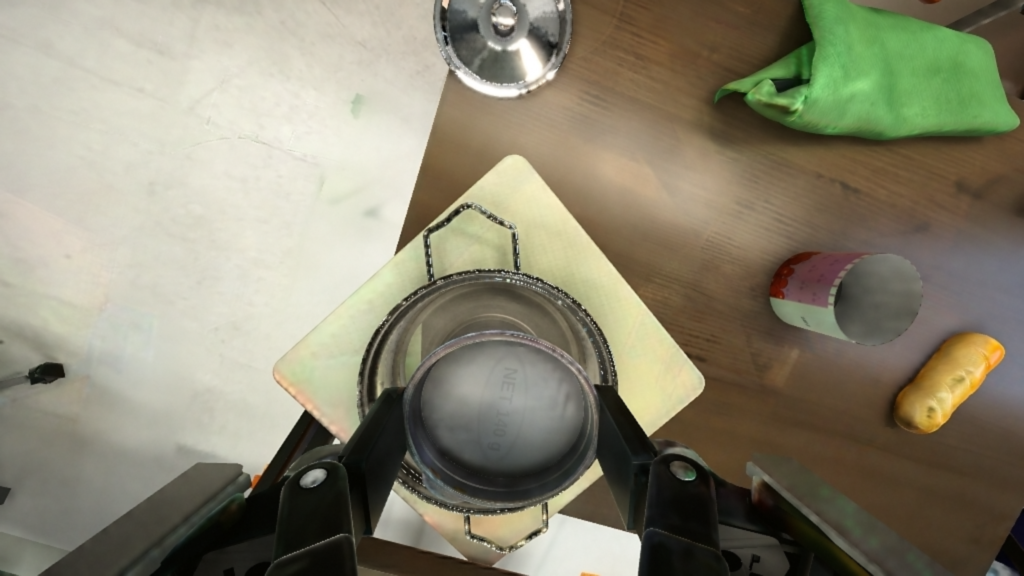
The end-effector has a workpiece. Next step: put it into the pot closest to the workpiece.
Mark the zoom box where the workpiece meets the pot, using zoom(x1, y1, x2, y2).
zoom(260, 30, 770, 540)
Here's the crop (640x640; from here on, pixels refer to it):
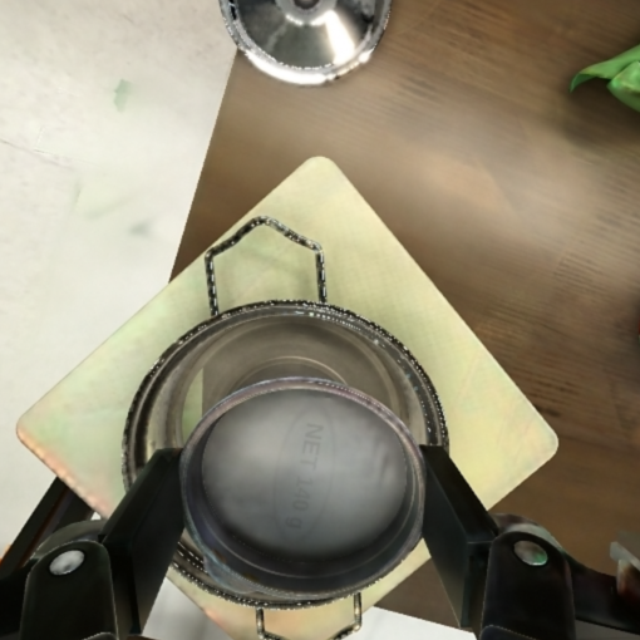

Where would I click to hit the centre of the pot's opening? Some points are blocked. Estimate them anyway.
[288, 462]

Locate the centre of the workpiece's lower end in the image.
[303, 477]

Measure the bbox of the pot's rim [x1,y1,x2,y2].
[127, 306, 443, 604]

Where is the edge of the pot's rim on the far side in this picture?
[291, 605]

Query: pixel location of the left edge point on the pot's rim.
[126, 467]

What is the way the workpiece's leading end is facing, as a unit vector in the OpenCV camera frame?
[0.04, -0.25, 0.97]

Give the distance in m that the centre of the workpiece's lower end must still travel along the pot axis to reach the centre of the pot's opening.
0.0100 m

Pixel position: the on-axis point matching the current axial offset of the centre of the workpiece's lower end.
[288, 478]

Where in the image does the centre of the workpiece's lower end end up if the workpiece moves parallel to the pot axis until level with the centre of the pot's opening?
[302, 461]

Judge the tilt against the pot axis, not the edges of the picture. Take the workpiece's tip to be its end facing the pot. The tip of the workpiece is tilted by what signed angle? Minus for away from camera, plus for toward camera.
+7°

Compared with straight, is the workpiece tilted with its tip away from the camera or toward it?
It's tilted with its tip toward the camera.

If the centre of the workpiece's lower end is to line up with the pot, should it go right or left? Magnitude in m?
left, 0.0043 m

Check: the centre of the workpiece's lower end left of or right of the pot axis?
right

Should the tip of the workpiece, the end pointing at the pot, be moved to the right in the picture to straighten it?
No

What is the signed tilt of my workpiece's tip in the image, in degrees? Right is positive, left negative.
5°
